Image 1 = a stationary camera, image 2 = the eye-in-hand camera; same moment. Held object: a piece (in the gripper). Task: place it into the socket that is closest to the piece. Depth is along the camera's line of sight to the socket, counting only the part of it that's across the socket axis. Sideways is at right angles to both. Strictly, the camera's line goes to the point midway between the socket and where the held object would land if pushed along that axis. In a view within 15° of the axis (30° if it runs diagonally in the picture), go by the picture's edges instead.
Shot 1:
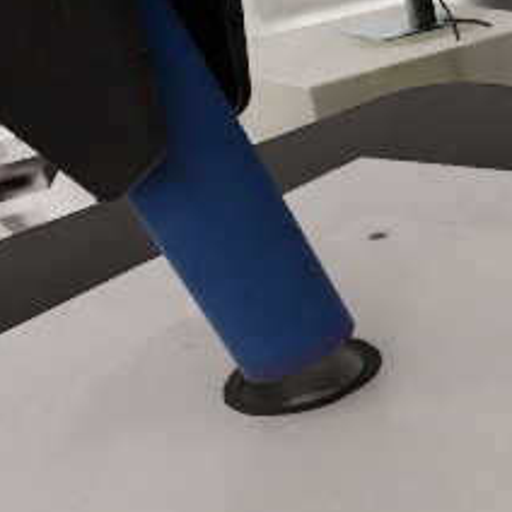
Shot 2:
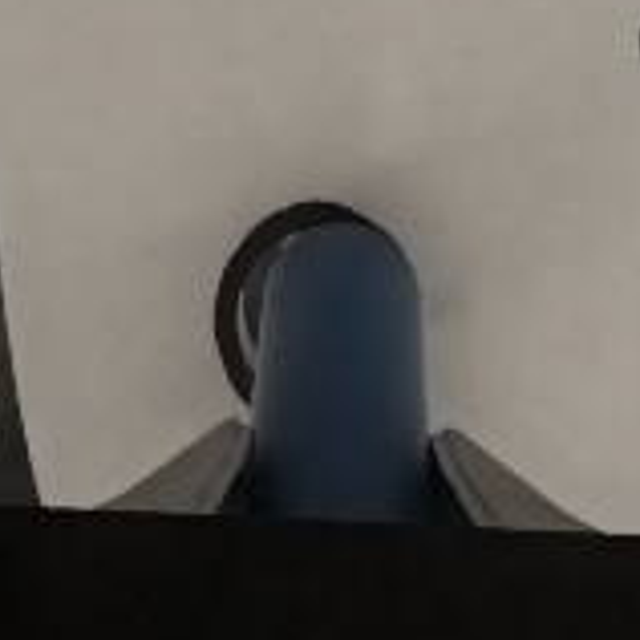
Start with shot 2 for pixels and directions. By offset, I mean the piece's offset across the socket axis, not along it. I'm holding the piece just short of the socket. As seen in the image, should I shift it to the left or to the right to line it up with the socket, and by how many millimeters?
To the left, 2.6 mm
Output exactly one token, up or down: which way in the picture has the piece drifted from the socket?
up
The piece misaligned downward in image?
No
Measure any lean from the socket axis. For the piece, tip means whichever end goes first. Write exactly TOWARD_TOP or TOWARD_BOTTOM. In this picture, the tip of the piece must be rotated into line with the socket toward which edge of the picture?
TOWARD_BOTTOM
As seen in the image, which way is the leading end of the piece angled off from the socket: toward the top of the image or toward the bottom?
top
